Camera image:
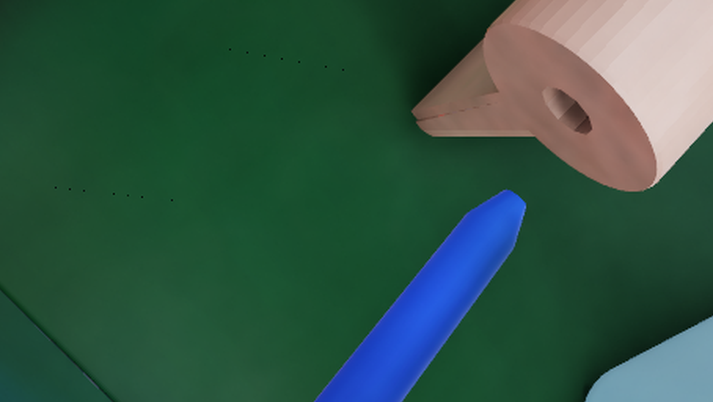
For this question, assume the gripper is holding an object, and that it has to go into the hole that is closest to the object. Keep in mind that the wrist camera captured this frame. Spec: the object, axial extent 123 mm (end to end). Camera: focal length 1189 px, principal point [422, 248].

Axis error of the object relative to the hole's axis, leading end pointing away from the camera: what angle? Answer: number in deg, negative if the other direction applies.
1.6

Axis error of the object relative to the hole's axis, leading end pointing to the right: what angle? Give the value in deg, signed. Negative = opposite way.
-5.4

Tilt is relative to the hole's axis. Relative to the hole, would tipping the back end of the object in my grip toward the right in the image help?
No

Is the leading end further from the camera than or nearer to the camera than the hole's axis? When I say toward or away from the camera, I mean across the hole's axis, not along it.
nearer

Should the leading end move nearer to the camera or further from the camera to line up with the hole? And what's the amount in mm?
3.3 mm further

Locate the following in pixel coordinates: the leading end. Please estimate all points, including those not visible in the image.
[514, 198]

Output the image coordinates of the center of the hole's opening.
[567, 110]

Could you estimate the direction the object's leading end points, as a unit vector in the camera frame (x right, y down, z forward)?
[0.60, -0.76, 0.26]

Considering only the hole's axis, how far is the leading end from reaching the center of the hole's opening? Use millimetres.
13.5 mm

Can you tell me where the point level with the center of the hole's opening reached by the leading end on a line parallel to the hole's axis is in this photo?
[591, 117]

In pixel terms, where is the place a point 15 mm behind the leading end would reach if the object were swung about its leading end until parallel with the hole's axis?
[425, 293]

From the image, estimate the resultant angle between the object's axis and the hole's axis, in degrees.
5.6
